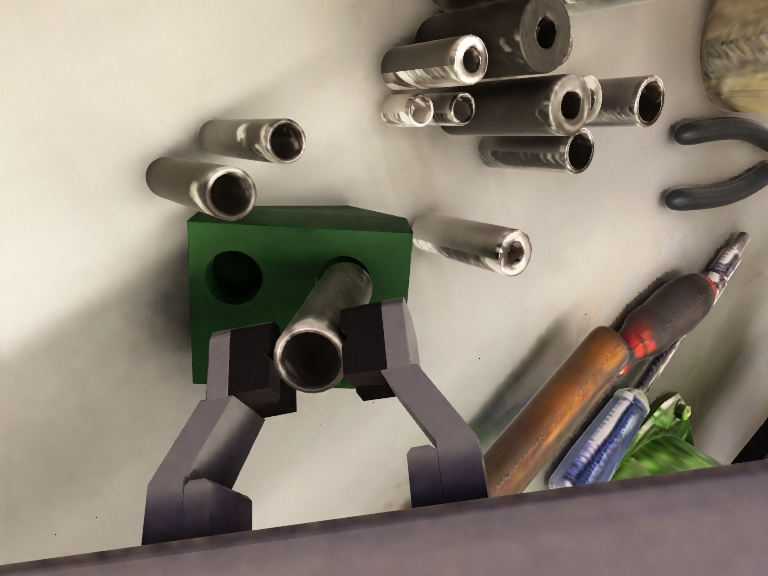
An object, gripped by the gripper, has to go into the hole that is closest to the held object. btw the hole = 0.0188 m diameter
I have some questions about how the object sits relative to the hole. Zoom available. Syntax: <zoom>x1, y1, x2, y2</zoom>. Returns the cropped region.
<zoom>260, 170, 470, 380</zoom>
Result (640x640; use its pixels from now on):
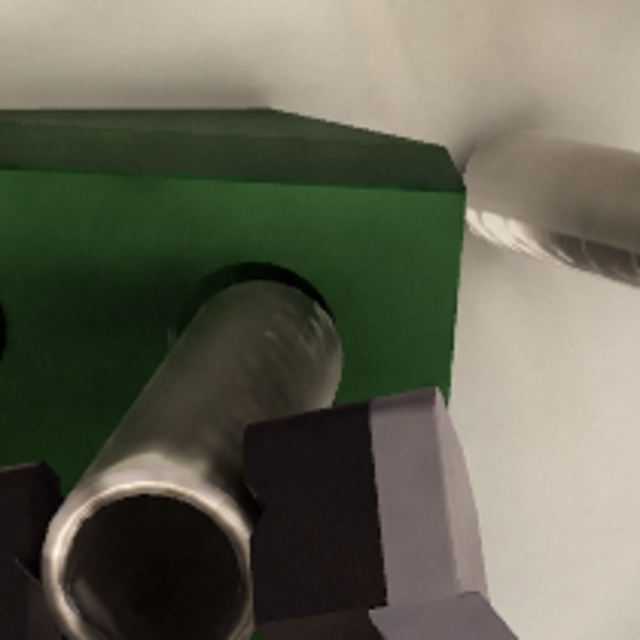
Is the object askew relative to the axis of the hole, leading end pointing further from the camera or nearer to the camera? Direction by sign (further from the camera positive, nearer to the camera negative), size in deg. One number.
3
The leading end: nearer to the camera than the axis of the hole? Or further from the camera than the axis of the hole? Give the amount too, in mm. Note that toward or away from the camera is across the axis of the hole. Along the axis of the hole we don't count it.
nearer, 1.9 mm
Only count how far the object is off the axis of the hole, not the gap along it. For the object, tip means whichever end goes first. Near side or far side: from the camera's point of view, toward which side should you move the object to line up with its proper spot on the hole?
Far side
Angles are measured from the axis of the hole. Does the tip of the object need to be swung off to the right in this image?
No.
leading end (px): [264, 356]
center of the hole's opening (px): [253, 344]
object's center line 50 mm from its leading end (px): [183, 519]
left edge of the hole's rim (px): [167, 344]
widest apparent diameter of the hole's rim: 171 px
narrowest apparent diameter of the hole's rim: 162 px
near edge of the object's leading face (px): [264, 277]
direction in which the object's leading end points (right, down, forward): [0.07, -0.26, 0.96]
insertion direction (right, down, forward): [-0.06, -0.31, 0.95]
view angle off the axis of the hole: 17°
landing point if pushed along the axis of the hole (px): [263, 327]
